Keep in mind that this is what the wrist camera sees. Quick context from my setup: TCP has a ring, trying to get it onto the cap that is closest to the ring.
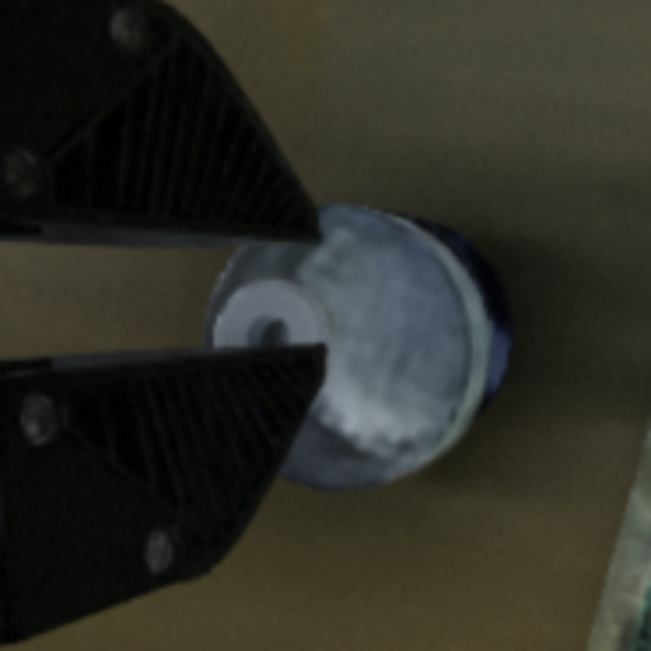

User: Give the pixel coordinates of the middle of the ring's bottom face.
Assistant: (282, 340)
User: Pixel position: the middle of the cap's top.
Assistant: (332, 348)
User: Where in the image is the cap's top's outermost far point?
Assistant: (198, 346)
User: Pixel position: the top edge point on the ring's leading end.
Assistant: (283, 282)
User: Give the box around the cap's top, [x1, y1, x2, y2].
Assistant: [200, 205, 469, 491]
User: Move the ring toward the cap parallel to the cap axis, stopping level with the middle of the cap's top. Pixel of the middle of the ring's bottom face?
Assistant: (377, 342)
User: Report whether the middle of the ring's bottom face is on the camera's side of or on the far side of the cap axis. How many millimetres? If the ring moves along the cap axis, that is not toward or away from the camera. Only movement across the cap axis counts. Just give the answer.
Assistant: 7.5 mm to the camera's side
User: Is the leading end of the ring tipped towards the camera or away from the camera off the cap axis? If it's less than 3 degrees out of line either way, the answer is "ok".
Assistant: Away
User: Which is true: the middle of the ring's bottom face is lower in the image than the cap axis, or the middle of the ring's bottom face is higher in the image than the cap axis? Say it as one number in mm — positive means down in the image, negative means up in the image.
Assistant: -1.1
